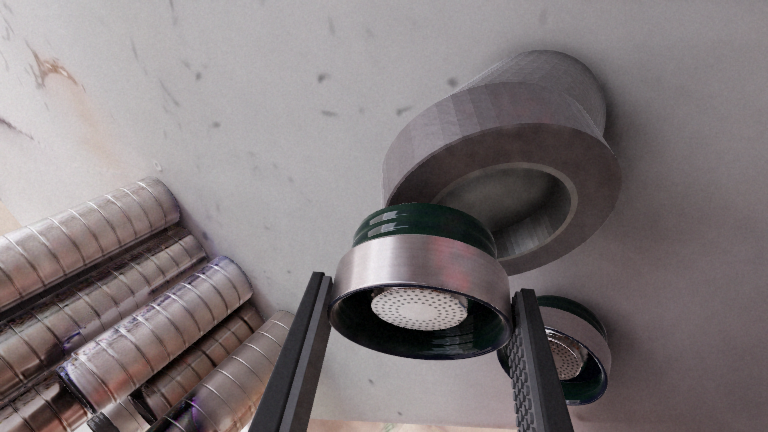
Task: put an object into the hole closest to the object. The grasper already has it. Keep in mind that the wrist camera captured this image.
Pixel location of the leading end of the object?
(423, 246)
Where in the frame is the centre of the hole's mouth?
(497, 219)
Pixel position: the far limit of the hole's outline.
(501, 257)
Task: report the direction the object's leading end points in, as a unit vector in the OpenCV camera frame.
[0.12, -0.79, 0.61]
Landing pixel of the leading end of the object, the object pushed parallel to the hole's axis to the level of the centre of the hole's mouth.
(420, 229)
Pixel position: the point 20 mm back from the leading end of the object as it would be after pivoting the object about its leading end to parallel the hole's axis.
(428, 287)
